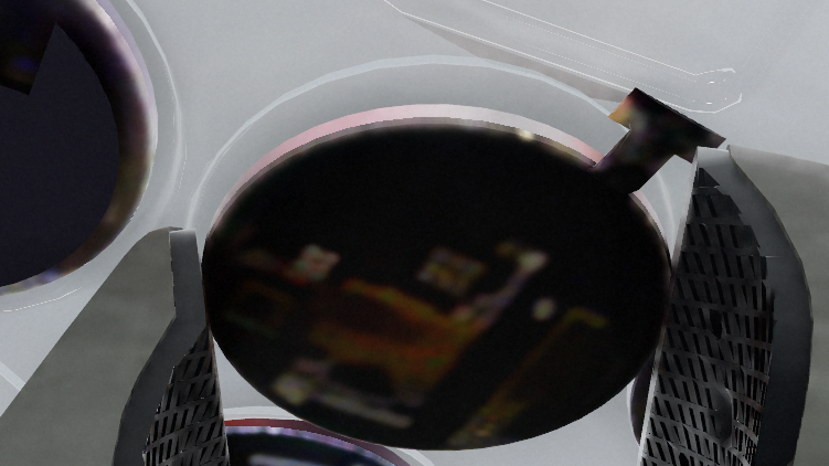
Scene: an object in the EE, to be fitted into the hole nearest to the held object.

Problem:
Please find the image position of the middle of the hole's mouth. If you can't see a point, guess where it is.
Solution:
(433, 263)

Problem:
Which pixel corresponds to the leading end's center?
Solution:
(436, 286)

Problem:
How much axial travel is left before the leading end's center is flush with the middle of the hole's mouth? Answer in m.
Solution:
0.0025 m

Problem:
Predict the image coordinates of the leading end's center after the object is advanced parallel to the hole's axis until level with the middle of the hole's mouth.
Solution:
(435, 268)

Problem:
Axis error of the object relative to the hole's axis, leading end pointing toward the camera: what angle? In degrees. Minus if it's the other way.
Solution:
1

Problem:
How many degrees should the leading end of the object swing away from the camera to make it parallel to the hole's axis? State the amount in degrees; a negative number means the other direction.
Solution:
1

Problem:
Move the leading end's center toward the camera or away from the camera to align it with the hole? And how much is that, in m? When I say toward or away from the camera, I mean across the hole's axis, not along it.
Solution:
toward, 0.0007 m

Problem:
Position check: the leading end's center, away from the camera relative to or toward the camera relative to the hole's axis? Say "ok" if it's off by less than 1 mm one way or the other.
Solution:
ok

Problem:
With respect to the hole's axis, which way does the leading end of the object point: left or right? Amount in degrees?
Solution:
right, 3°

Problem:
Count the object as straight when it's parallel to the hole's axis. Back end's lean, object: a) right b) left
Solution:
b
